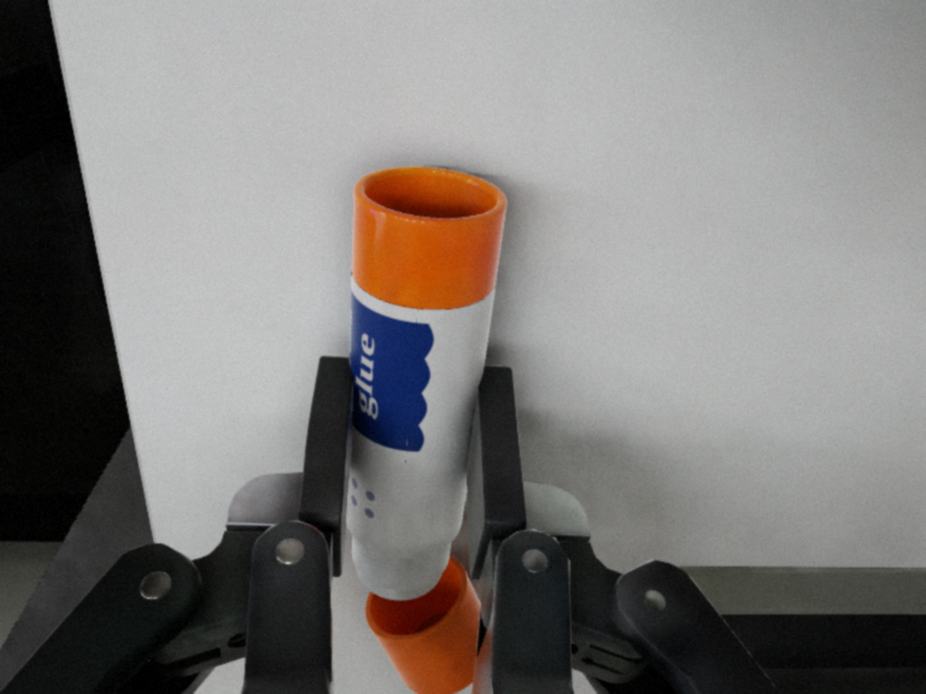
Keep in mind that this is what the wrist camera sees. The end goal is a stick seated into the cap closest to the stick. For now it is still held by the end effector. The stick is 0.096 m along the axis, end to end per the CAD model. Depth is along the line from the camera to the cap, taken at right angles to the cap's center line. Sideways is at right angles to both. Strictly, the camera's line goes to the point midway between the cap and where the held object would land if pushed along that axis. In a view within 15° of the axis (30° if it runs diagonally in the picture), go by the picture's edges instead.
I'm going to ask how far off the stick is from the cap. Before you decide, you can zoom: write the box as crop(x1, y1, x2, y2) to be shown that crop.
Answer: crop(40, 264, 470, 694)
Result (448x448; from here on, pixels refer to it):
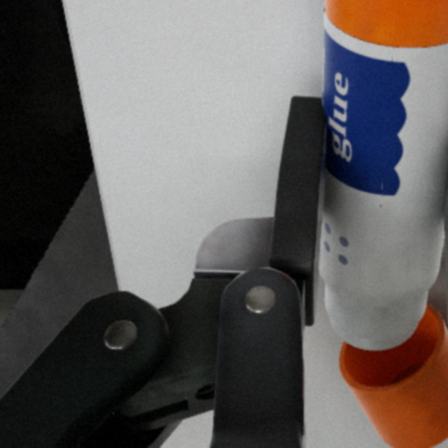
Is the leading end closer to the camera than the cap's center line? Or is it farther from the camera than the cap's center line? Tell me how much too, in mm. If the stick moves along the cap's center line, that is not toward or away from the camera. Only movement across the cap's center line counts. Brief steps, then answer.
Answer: Leading end at [374, 313], cap at [390, 342]
Gap along the axis ≈ 10.7 mm
Pushed straight in, it lands at [390, 343]
Its miss has a component of 0.2 px closer to the camera
Scale that way ≈ 2.97 px/mm
Offset = 0.2 / 2.97 = 0.1 mm
So: Closer, 0.1 mm
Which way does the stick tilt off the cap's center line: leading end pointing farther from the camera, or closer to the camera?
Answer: Farther
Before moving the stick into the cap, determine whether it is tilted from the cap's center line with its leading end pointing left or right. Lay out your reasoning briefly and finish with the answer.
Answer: Leading end at [374, 313]
50 mm back along its center line: [389, 142]
If it were straight, that would be at [285, 148]
The difference has a component of 92.2 px right
At about 5.01 px/mm, that's 92.2 / 5.01 = 18.4 mm
Its rear end leans asin(18.4 / 50) = 22° that way, so its leading end points left
So: Left
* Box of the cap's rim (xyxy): [343, 303, 438, 386]
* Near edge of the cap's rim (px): [409, 376]
